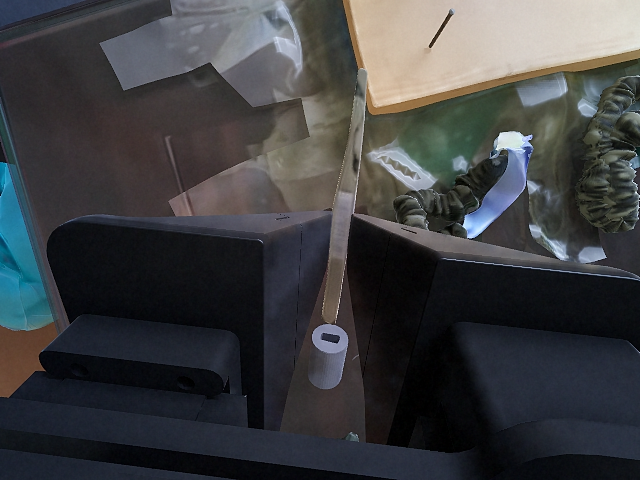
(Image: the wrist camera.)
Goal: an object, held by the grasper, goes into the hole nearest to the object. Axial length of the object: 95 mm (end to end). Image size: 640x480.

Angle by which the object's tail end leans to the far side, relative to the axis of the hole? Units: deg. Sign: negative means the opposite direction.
-0.1
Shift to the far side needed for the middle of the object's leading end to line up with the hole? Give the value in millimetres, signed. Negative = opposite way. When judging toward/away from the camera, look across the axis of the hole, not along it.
7.6
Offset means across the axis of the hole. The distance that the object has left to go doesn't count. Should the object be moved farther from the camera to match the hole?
Yes
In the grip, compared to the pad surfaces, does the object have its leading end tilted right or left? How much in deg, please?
left, 1.0°
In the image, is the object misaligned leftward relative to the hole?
Yes
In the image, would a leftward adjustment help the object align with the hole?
No
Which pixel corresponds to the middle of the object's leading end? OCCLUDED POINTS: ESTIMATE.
(328, 323)
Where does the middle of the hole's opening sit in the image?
(330, 337)
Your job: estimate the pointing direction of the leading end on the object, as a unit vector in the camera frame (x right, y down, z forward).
[-0.08, 0.83, 0.55]
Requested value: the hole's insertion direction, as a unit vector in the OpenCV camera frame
[-0.09, 0.83, 0.55]
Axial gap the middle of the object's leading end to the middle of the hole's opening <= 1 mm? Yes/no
no
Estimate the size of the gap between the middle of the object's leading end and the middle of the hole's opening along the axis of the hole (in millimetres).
17.3 mm
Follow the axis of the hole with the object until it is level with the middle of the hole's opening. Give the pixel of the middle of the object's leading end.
(324, 350)
